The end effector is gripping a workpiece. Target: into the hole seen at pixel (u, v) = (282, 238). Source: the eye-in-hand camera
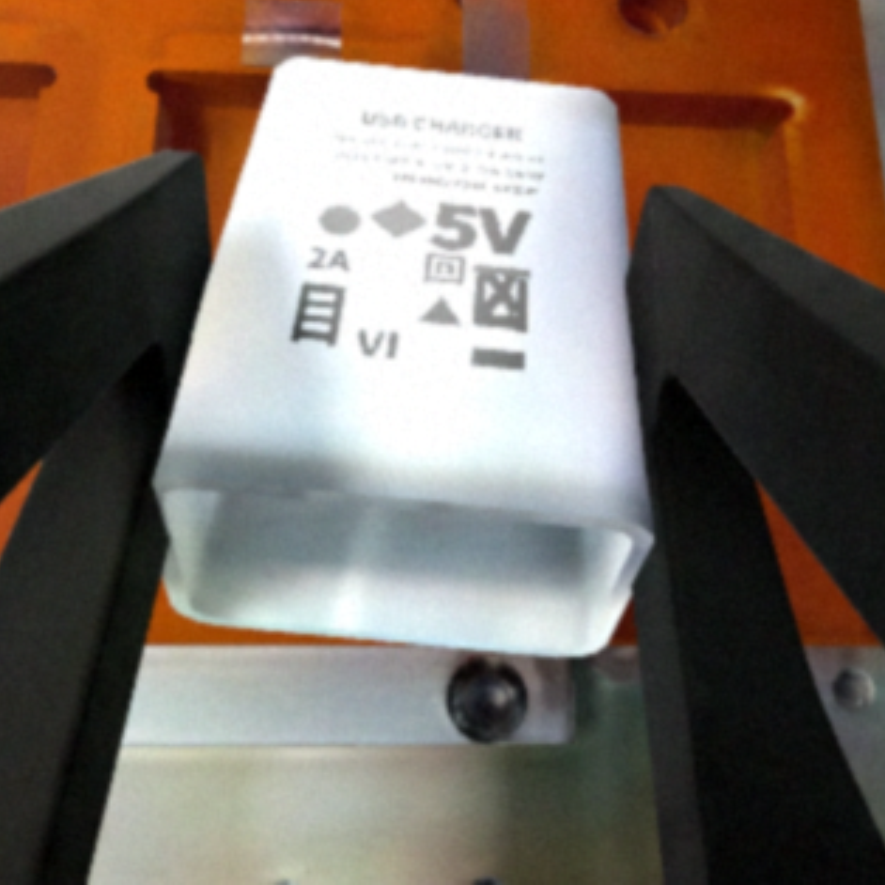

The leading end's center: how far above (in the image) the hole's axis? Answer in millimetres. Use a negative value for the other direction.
-26.3

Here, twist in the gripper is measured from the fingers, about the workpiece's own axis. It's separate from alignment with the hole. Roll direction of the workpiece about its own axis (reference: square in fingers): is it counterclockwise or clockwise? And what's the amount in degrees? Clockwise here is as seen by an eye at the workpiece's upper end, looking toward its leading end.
2° clockwise

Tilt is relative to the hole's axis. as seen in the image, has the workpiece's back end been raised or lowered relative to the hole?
it's been raised.

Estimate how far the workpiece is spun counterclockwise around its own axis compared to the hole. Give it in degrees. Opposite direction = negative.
-5

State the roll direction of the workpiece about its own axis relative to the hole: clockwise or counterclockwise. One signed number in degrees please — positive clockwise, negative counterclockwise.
+5

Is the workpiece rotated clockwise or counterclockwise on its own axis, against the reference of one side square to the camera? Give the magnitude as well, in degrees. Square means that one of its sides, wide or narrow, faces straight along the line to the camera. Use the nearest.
1° clockwise

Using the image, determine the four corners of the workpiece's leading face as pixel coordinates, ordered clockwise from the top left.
[283, 216], [579, 247], [589, 660], [183, 622]

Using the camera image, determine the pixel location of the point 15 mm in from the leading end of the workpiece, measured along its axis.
[423, 304]

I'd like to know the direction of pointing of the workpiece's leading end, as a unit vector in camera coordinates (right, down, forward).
[-0.09, 0.65, 0.75]

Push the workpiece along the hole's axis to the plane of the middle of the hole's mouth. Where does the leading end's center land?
[404, 447]
